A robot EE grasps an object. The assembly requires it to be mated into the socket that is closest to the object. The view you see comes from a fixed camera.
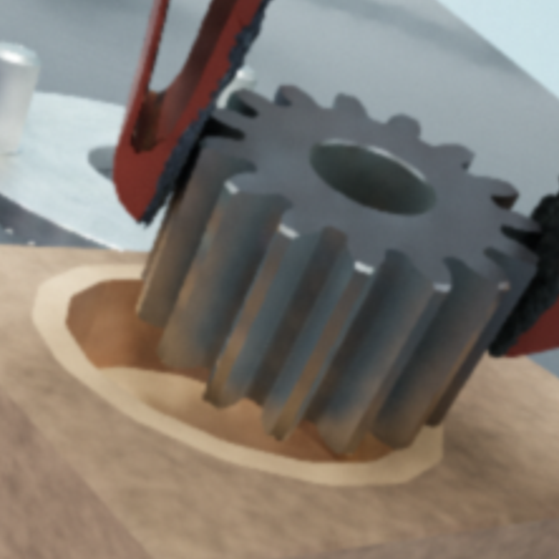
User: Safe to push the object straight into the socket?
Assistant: No. Tilt the object's tail end 3 degrees to the left and 12 degrees further from the camera, pivoting on its leading end. Move the object 5.4 mm to the left. Then slide it straight in.
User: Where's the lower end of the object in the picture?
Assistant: (291, 340)
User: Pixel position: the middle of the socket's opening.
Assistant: (237, 361)
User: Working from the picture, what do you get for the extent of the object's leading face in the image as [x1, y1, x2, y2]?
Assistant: [136, 244, 444, 457]
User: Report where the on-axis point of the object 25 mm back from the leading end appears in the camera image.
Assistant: (371, 178)
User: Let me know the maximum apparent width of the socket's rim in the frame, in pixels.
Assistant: 363 px
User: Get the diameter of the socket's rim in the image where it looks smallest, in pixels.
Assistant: 139 px
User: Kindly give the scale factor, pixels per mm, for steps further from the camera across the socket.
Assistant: 2.9
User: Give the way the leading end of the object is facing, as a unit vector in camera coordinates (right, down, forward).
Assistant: [-0.24, 0.74, 0.63]
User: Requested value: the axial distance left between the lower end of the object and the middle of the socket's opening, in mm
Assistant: 5.4 mm
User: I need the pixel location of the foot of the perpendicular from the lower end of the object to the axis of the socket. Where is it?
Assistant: (251, 325)
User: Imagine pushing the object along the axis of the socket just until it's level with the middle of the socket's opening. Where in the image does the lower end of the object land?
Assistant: (276, 375)
